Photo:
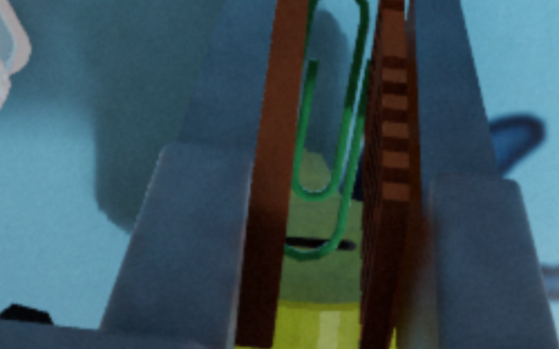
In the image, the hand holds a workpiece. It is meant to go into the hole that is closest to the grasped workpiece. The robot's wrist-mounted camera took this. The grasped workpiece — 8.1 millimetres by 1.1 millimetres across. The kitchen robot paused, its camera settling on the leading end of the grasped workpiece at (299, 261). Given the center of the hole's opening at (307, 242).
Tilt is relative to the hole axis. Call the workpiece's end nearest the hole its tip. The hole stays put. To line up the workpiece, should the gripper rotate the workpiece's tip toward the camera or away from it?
Rotate the tip 3.5° away from the camera.

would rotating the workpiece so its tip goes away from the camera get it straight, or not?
yes

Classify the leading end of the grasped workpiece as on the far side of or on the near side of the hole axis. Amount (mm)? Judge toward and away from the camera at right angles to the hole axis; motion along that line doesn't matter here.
8.3 mm to the near side

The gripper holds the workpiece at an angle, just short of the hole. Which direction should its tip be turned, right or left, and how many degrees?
Right, 5.1 degrees

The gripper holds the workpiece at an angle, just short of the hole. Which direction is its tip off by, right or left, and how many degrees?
Left, 5.1 degrees

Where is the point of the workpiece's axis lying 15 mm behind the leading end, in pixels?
(324, 121)

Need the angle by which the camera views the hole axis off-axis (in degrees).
66.3

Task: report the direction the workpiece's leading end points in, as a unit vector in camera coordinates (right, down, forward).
[-0.17, 0.97, 0.15]

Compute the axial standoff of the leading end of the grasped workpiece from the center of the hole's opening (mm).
1.5

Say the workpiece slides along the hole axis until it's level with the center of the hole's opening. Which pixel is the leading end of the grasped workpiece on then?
(297, 275)

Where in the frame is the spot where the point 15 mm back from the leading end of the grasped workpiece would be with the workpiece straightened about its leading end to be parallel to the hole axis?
(311, 122)
